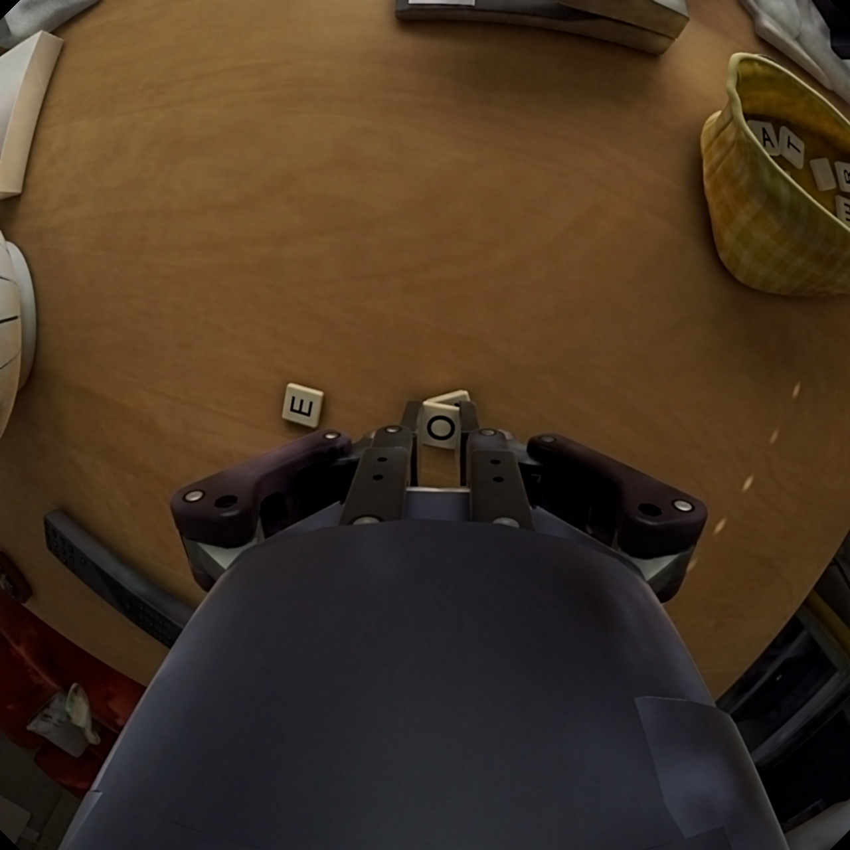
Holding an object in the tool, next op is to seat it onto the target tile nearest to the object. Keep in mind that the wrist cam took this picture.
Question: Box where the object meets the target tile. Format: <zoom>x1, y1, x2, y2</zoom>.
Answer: <zoom>390, 350, 500, 460</zoom>
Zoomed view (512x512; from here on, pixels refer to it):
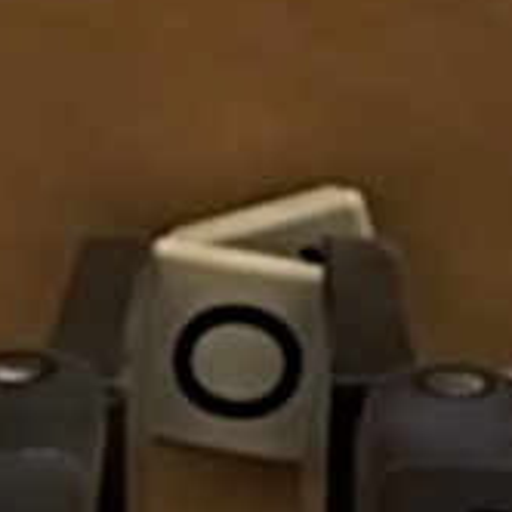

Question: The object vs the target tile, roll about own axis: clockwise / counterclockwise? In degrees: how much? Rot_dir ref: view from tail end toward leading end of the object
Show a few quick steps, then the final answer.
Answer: Across its leading end, its midline runs from (137, 331) to (337, 367)
Matched to the target tile, that would run from (140, 376) to (336, 322)
So it's rolled about 27° clockwise
Answer: clockwise, 27°

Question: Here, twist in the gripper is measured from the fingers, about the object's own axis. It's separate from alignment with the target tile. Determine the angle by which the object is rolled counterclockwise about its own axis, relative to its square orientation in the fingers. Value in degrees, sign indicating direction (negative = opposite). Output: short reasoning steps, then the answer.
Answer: Across its leading end, its midline runs from (137, 331) to (337, 367)
Square in the fingers, that would run from (135, 347) to (339, 351)
So it's rolled about 9° clockwise
Answer: -9

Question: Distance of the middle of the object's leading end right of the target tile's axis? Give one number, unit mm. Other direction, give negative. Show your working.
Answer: Leading end at (237, 349), target tile at (293, 308)
Gap along the axis ≈ 12.9 mm
Pushed straight on, it lands at (239, 305)
Its miss has a component of 54.2 px left
Scale that way ≈ 10.16 px/mm
Offset = 54.2 / 10.16 = 5.3 mm
Answer: -5.3

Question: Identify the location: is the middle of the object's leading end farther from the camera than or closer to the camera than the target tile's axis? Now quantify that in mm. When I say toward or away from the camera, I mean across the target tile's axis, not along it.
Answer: closer, 0.4 mm
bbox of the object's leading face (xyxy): [120, 233, 357, 462]
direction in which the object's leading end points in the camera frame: [0.05, -0.27, 0.96]
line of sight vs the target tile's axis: 18°
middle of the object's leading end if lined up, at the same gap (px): (295, 352)
